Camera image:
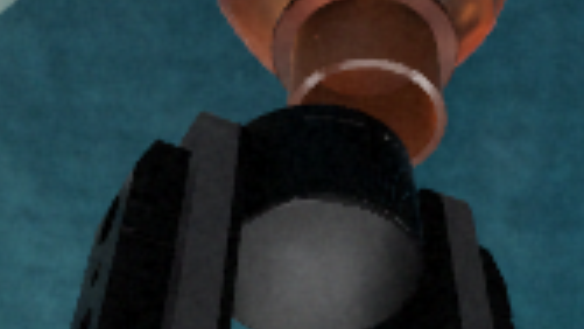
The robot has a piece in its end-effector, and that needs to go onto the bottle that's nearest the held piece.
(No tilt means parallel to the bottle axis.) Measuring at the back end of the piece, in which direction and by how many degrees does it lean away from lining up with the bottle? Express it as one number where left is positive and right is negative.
-4°

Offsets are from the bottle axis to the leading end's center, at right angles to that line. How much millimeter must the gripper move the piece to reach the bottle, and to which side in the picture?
8.0 mm to the right

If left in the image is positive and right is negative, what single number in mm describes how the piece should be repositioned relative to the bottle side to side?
-8.0 mm

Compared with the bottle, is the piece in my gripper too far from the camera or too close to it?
It's too far from the camera.

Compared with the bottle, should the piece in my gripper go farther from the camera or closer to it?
It should go closer to the camera.
